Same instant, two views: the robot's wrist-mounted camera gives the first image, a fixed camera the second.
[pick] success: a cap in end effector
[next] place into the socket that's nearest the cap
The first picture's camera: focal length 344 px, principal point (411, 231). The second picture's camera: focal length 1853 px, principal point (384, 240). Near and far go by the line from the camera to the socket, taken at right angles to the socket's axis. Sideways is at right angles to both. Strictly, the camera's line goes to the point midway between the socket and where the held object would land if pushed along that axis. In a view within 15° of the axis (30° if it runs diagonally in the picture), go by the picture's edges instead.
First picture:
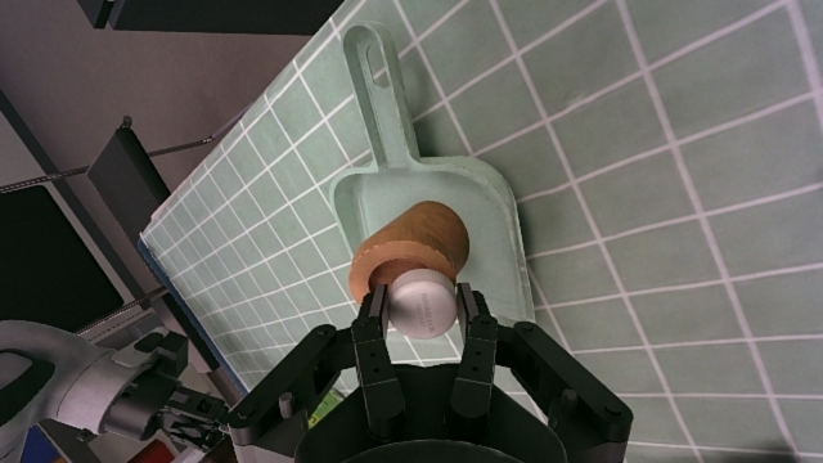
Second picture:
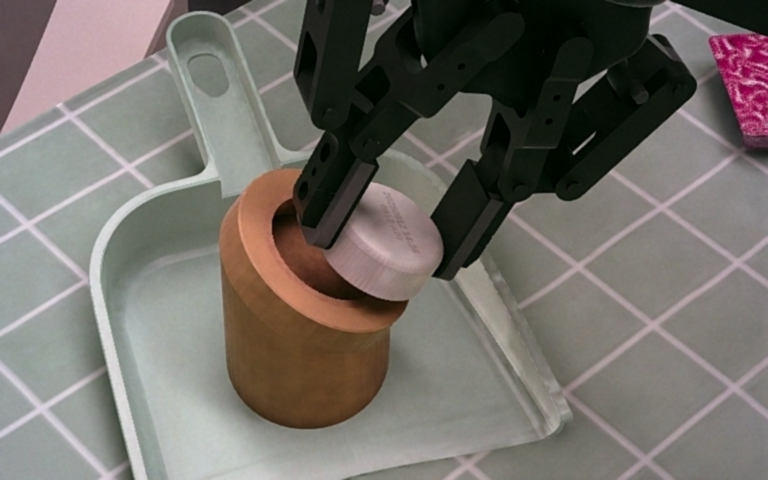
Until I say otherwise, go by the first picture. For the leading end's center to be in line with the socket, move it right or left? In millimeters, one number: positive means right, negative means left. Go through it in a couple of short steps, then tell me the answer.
Leading end at (422, 297), socket at (402, 285)
Gap along the axis ≈ 6.2 mm
Pushed straight in, it lands at (422, 290)
Its miss has a component of 19.6 px right
Scale that way ≈ 1.59 px/mm
Offset = 19.6 / 1.59 = 12.3 mm
Answer: -12.3
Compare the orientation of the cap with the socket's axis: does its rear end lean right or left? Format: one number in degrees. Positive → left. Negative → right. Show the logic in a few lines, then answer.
Leading end at (422, 297)
10 mm back along its center line: (422, 307)
If it were straight, that would be at (422, 309)
The difference has a component of 0.1 px left
At about 1.69 px/mm, that's 0.1 / 1.69 = 0.1 mm
Its rear end leans asin(0.1 / 10) = 1° that way, so its leading end points right
Answer: 1
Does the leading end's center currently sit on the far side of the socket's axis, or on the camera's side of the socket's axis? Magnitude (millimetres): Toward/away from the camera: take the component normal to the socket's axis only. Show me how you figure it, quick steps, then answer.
The first picture: leading end at (422, 297), socket at (402, 285)
The second picture: leading end at (369, 255), socket at (327, 247)
Let g be the gap along the axis, d the offset away from the first picture's camera, and s the offset to the right in the first picture
s ≈ 12.3 mm
In the first picture it looks 6.8 mm out along the axis: 0.67 g + 0.74 d - 0.03 s = 6.8
In the second picture it looks 7.2 mm out along the axis: 0.77 g - 0.52 d + 0.38 s = 7.2
Solving: g = 6.1 mm, d = 4.2 mm
Answer: 4.2 mm to the far side
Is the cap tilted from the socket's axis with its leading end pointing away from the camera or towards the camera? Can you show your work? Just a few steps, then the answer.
If it were straight, the cap would be seen about 44° from end-on
It's seen about 36° from end-on
Its rear end leans 44 - 36 = 8° towards the camera, so its leading end points away from the camera
Answer: Away
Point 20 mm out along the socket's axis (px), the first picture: (401, 309)
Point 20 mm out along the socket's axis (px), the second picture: (358, 212)
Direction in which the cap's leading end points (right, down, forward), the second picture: [-0.49, 0.69, 0.53]
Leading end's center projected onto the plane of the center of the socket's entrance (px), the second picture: (360, 266)
